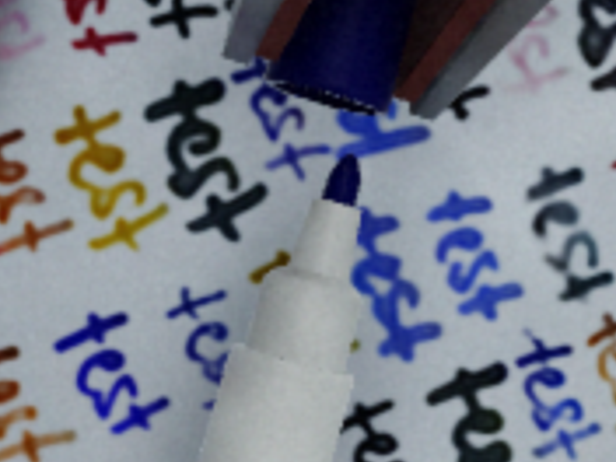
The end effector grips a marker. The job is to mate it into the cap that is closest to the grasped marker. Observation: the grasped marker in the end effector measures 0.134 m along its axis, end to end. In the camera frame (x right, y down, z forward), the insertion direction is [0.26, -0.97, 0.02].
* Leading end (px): (352, 152)
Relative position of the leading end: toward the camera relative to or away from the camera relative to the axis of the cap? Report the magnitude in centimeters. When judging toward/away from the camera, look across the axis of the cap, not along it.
Unclear from this view: probably between 0.80 cm toward and 0.90 cm away. I'd look again from closer, or from another side.
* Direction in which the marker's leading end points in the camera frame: [0.27, -0.96, 0.05]
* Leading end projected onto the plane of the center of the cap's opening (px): (364, 108)
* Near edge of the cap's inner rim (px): (325, 92)
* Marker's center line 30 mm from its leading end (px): (286, 384)
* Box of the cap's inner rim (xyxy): [273, 83, 376, 114]
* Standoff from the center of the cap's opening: 0.58 cm
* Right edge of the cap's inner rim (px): (376, 113)
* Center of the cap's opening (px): (325, 99)
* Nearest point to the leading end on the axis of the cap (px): (313, 143)
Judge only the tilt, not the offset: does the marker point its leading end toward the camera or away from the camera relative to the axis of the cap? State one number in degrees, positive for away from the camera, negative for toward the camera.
2
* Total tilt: 2 degrees
